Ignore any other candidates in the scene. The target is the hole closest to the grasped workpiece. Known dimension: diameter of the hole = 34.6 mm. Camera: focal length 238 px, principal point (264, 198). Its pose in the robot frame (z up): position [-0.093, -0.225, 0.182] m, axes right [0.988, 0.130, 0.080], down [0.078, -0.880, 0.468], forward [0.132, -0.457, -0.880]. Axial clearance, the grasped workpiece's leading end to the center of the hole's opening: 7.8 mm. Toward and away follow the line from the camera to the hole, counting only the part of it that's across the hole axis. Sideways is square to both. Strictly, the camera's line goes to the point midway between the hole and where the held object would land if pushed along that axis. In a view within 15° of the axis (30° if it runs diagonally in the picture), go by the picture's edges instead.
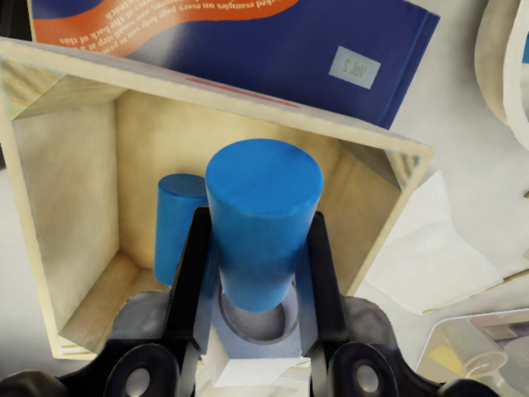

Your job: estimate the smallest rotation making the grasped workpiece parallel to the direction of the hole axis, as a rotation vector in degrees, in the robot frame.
[-4, 3, -11]
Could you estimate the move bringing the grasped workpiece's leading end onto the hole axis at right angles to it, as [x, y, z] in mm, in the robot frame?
[4.0, -1.7, 4.7]
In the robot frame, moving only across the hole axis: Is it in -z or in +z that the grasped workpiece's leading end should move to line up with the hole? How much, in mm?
4.7 mm +z
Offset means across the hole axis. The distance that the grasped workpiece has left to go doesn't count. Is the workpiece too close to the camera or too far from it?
Too far
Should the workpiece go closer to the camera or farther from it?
Closer
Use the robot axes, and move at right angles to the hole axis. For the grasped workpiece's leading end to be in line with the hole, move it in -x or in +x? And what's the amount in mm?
4.0 mm +x
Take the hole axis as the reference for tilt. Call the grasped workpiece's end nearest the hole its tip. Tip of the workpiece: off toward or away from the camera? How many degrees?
Away, 9°
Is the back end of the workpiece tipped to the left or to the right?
left
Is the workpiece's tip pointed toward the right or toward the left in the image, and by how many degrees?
Toward the right, 9°
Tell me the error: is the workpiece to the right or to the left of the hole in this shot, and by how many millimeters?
To the left, 5.8 millimeters
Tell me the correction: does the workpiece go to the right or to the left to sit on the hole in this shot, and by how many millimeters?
To the right, 5.8 millimeters
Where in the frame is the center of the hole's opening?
(261, 297)
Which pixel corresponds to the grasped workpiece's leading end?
(256, 277)
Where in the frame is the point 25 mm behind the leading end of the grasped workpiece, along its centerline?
(258, 245)
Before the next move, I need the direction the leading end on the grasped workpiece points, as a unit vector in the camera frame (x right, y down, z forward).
[-0.06, 0.69, 0.72]
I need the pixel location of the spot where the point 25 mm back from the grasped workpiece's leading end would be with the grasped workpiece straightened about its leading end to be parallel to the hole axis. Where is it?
(272, 242)
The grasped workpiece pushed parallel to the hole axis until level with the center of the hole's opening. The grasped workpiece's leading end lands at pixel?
(252, 286)
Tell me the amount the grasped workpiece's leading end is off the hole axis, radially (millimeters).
6.4
